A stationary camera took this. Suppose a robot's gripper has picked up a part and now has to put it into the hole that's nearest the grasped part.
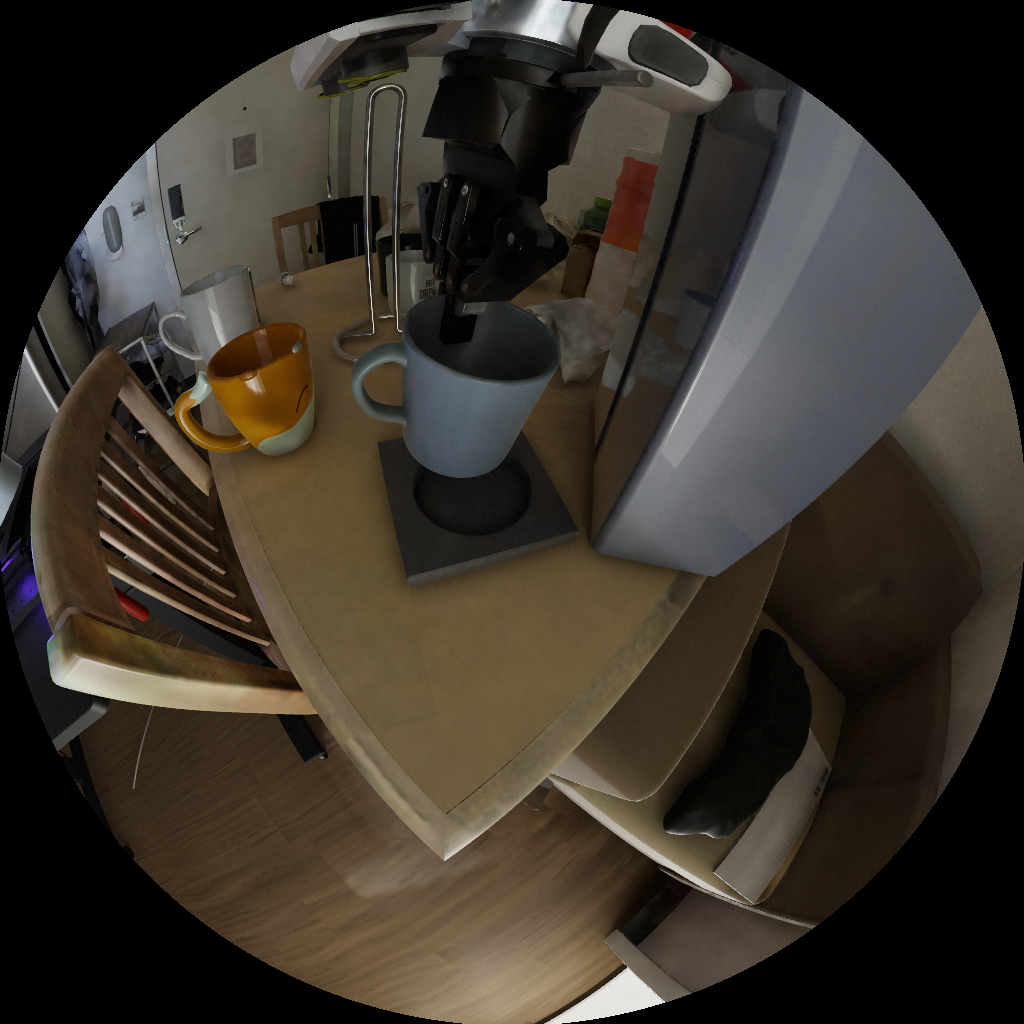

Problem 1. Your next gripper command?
Swing the part's top 8° left and 6° away from the camera, pivoting on its bottom. Shift the part 13.2 mm right and 29.6 mm toward the camera. Then push it straight in.
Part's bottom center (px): [456, 433]
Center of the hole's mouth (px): [472, 483]
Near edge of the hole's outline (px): [471, 535]
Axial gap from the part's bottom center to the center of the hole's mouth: 20.5 mm
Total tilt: 10°
